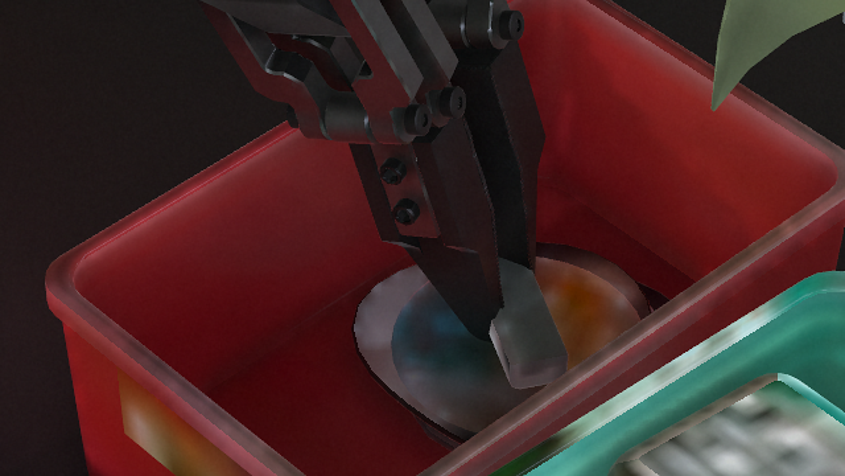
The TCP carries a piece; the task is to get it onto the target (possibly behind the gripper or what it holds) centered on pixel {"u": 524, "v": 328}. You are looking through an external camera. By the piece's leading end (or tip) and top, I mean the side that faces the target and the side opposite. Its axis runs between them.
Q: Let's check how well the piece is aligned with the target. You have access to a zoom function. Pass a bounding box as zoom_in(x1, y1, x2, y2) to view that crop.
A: zoom_in(360, 126, 710, 476)
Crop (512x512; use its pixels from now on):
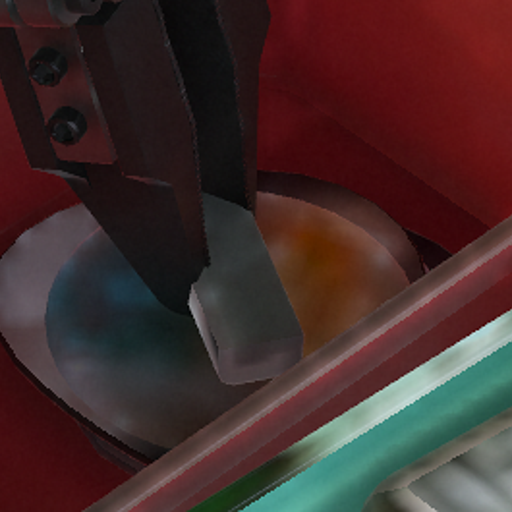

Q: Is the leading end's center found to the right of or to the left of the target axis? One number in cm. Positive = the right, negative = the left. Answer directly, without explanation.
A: -0.2

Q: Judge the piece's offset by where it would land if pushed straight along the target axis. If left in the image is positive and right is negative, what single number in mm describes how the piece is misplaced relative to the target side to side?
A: +2 mm
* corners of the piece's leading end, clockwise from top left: (152, 222), (231, 208), (303, 378), (222, 393)
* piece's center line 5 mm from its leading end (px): (228, 274)

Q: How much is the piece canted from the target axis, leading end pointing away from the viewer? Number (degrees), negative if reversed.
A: +1

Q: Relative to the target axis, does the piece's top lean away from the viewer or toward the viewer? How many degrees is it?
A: toward, 1°
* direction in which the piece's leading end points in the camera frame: [-0.03, 0.72, 0.69]

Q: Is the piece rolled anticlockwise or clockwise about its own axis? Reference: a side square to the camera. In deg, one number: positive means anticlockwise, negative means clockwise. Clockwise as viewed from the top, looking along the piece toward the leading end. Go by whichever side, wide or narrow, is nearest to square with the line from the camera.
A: +19

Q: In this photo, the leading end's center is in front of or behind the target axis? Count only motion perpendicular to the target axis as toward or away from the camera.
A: in front

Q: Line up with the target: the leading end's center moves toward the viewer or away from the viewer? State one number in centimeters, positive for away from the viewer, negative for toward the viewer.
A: +0.6
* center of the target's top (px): (239, 297)
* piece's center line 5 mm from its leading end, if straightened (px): (227, 274)
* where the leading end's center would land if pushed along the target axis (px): (225, 324)
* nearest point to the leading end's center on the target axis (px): (240, 272)
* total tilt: 1°
